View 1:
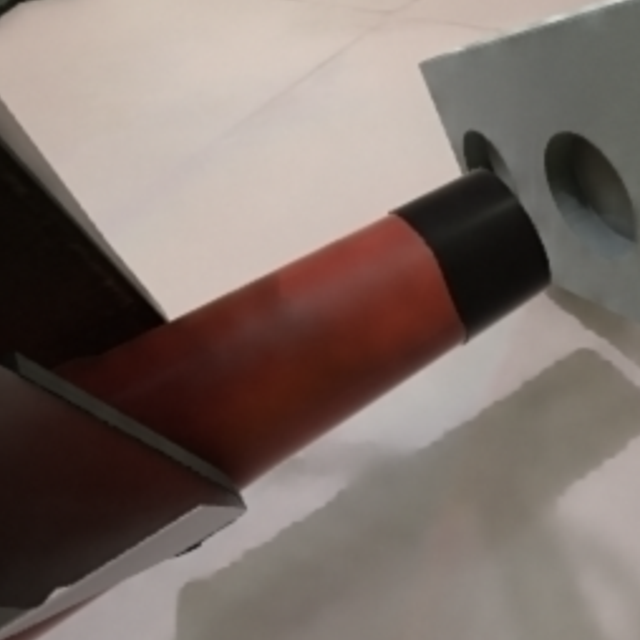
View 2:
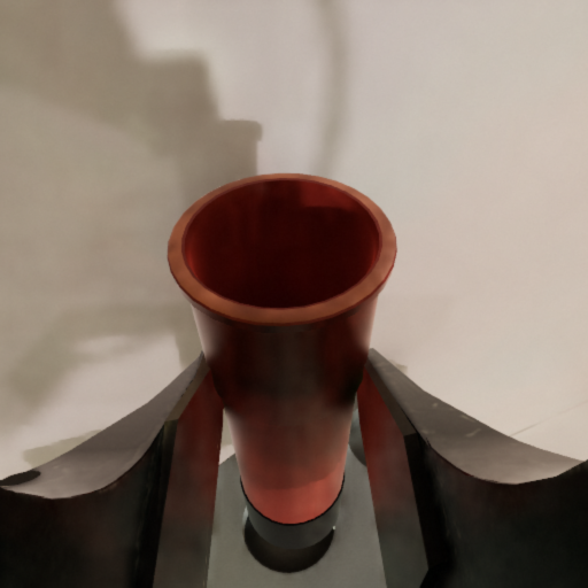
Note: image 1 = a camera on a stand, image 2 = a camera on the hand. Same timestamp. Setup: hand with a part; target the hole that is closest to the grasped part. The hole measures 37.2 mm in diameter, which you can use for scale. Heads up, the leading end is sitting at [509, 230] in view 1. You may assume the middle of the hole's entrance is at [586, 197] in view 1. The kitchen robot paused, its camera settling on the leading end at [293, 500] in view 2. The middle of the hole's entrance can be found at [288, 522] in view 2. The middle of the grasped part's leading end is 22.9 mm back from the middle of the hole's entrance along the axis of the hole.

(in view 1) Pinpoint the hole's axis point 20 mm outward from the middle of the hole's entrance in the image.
[525, 232]
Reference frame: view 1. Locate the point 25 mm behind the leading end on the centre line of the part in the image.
[421, 281]
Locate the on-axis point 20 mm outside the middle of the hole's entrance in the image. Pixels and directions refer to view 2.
[287, 504]
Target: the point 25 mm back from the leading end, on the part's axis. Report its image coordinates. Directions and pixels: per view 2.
[292, 470]
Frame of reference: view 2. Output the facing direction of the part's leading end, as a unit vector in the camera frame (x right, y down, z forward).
[0.02, 0.69, 0.72]
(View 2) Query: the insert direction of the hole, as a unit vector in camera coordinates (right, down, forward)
[0.02, 0.66, 0.75]
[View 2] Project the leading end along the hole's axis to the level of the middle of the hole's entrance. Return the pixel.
[294, 522]
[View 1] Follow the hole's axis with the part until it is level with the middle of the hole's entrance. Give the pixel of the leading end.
[580, 191]
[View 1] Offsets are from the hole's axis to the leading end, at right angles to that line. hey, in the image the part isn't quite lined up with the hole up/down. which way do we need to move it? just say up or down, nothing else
down
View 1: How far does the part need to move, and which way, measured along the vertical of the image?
2.2 mm toward the bottom
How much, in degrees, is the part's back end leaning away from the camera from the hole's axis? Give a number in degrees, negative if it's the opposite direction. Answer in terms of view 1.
+2
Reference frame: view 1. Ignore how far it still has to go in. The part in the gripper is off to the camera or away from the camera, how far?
Away from the camera, 1.2 mm.
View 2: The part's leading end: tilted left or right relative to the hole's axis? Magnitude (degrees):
0°
